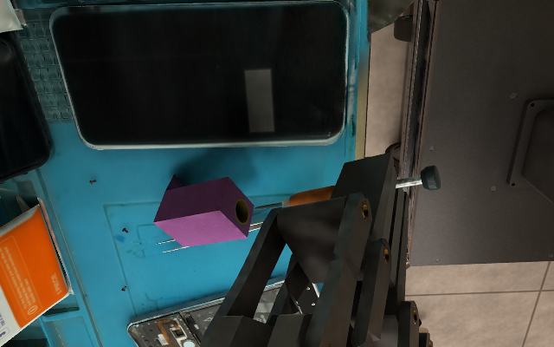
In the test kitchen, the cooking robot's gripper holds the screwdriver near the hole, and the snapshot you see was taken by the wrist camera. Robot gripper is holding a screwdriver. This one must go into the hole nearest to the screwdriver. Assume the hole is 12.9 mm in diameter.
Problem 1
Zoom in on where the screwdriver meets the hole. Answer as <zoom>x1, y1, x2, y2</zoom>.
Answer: <zoom>210, 150, 310, 250</zoom>
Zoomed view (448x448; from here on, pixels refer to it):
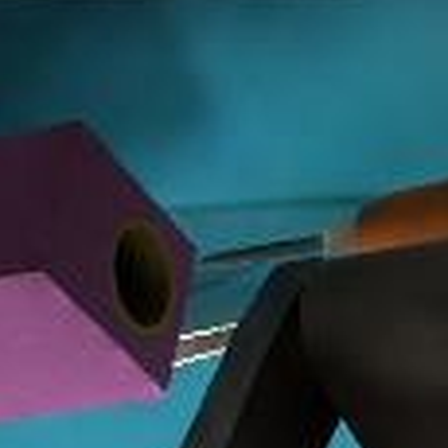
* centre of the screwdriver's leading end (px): (197, 263)
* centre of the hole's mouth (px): (142, 276)
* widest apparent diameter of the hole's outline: 102 px
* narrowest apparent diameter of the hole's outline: 54 px
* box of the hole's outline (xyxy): [114, 226, 169, 326]
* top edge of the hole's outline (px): (134, 226)
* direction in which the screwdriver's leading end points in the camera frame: [-0.83, 0.19, 0.53]
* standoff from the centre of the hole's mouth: 8.3 mm
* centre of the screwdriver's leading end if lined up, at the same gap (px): (198, 266)
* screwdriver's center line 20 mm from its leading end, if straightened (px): (339, 238)
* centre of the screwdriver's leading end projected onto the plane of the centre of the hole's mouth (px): (142, 273)

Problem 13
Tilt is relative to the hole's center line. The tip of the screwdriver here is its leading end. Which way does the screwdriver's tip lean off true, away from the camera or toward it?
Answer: Away

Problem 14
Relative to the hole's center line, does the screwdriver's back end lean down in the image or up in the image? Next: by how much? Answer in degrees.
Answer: 0 deg
